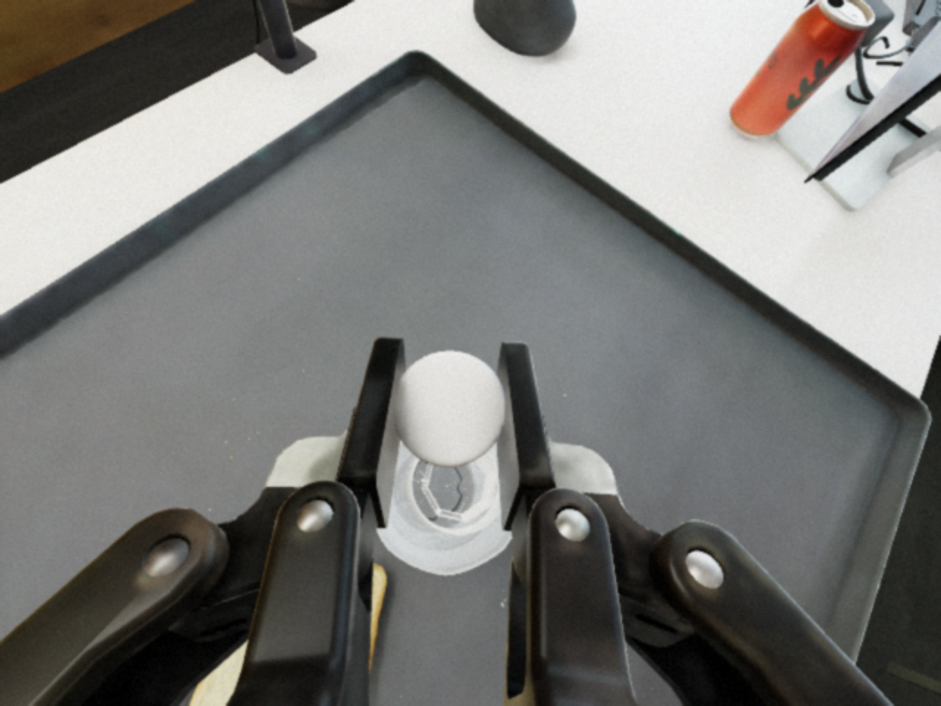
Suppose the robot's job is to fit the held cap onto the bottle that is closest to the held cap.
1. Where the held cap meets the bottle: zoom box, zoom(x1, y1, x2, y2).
zoom(320, 270, 660, 610)
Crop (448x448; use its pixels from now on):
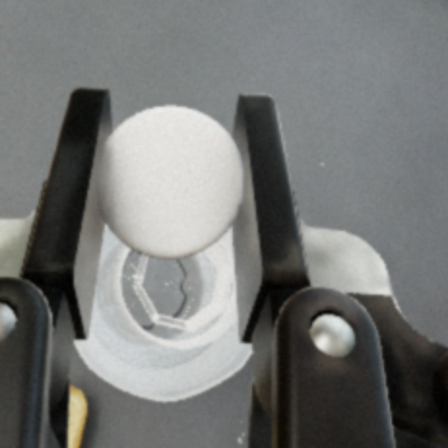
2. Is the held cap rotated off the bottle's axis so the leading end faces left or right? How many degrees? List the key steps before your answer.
Leading end at [169, 186]
10 mm back along its center line: [170, 182]
If it were straight, that would be at [173, 175]
The difference has a component of 3.3 px left
At about 5.59 px/mm, that's 3.3 / 5.59 = 0.6 mm
Its tail end leans asin(0.6 / 10) = 3° that way, so its leading end points right
Answer: right, 3°
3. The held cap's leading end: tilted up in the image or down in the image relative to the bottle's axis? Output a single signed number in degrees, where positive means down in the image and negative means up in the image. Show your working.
Leading end at [169, 186]
10 mm back along its center line: [170, 182]
If it were straight, that would be at [173, 175]
The difference has a component of 6.7 px down in the image
At about 5.53 px/mm, that's 6.7 / 5.53 = 1.2 mm
Its tail end leans asin(1.2 / 10) = 7° that way, so its leading end points up in the image
Answer: -7
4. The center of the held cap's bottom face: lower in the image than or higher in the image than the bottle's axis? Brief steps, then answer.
Leading end at [169, 186], bottle at [185, 277]
Gap along the axis ≈ 13.5 mm
Pushed straight on, it lands at [165, 198]
Its miss has a component of 77.8 px up in the image
Scale that way ≈ 4.73 px/mm
Offset = 77.8 / 4.73 = 16.4 mm
Answer: higher
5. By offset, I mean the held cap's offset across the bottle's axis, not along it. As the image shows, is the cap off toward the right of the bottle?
No
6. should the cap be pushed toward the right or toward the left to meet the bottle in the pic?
toward the right
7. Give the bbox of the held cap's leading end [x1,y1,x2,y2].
[98, 118, 238, 259]
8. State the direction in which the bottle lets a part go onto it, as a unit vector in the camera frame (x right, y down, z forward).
[-0.13, 0.34, 0.93]
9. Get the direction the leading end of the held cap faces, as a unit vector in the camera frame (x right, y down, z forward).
[-0.07, 0.23, 0.97]
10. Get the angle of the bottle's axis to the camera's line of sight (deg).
6°
